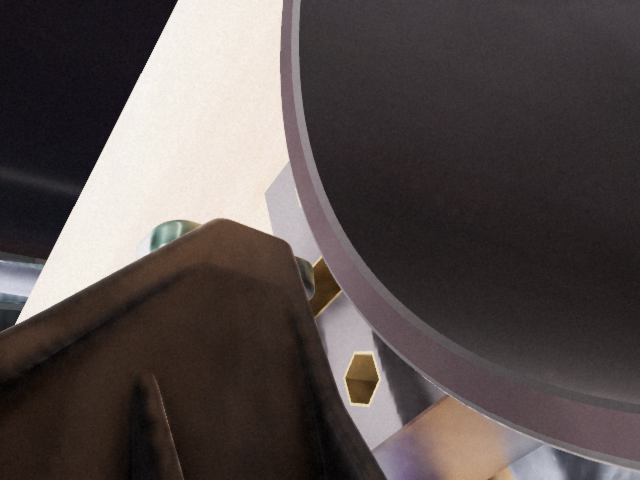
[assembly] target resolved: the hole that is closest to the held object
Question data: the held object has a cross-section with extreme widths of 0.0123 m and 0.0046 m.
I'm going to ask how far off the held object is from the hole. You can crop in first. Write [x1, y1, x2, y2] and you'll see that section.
[60, 120, 420, 480]
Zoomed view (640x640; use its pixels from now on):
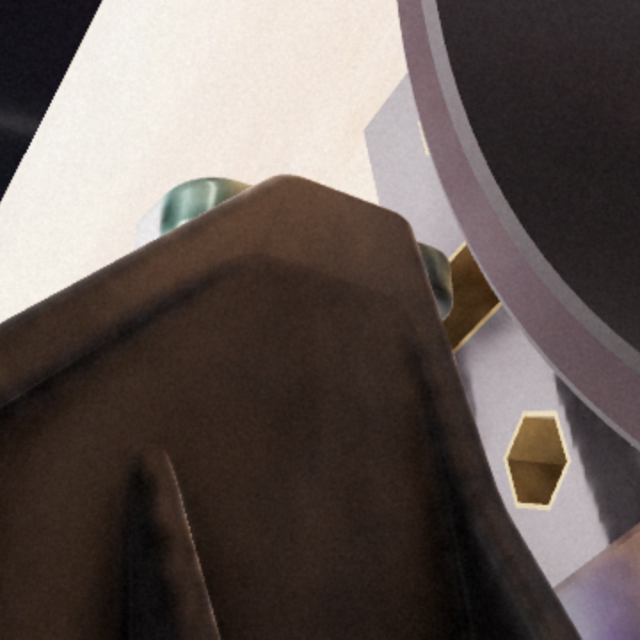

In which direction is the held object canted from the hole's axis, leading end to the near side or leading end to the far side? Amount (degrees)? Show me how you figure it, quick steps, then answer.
If it were straight, the held object would be seen about 58° from end-on
It's seen about 57° from end-on
Its rear end leans 58 - 57 = 1° to the near side, so its leading end points to the far side
So: far side, 1 deg

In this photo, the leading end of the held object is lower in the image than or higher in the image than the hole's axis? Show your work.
Leading end at [427, 310], hole at [484, 269]
Gap along the axis ≈ 6.9 mm
Pushed straight in, it lands at [493, 321]
Its miss has a component of 49.3 px toward the bottom of the picture
Scale that way ≈ 11.31 px/mm
Offset = 49.3 / 11.31 = 4.4 mm
So: lower

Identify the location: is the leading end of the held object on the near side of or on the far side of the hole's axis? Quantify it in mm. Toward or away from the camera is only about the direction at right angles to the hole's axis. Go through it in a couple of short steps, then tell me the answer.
Leading end at [427, 310], hole at [484, 269]
Gap along the axis ≈ 6.9 mm
Pushed straight in, it lands at [493, 321]
Its miss has a component of 18.6 px to the near side
Scale that way ≈ 6.34 px/mm
Offset = 18.6 / 6.34 = 2.9 mm
So: near side, 2.9 mm

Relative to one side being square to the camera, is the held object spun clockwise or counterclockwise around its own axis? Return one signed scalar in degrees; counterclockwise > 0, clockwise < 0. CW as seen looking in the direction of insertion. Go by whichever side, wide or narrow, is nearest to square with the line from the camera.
34

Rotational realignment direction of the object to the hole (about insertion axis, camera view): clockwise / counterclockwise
counterclockwise

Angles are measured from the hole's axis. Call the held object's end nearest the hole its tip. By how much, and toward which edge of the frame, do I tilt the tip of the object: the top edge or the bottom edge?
6° toward the top edge
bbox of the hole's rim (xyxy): [430, 181, 545, 355]
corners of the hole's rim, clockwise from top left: [523, 181], [545, 254], [447, 355], [430, 283]
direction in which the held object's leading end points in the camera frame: [0.78, 0.28, 0.55]
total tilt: 6 deg
